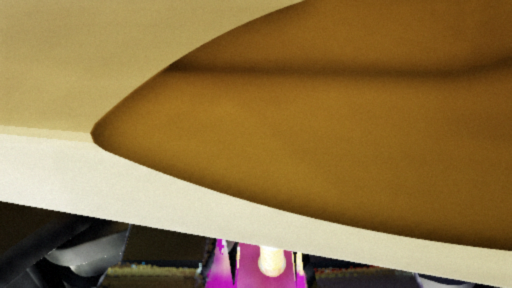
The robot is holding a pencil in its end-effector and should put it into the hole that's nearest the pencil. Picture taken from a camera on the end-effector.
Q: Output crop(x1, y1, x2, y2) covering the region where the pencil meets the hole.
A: crop(220, 188, 320, 288)
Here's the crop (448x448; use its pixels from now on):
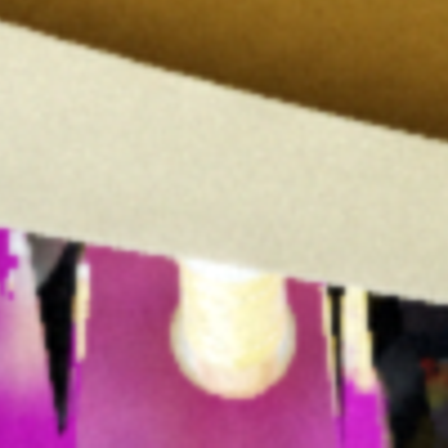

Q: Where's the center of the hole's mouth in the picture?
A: [233, 333]

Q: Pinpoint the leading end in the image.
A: [236, 367]

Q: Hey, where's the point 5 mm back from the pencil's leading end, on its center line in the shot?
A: [235, 329]

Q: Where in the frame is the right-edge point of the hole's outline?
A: [287, 333]

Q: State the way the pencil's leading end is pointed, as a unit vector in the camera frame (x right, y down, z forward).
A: [0.05, 0.76, 0.65]

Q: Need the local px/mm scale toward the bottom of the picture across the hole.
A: 12.6

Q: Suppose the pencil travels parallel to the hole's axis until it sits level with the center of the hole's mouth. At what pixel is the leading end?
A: [236, 372]

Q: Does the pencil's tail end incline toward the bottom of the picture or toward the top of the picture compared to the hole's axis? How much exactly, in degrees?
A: 22° up

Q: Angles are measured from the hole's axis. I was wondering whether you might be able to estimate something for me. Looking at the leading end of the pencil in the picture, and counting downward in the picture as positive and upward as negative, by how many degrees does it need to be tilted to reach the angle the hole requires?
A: -22°

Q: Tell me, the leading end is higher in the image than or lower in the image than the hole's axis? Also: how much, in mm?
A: 3.1 mm lower
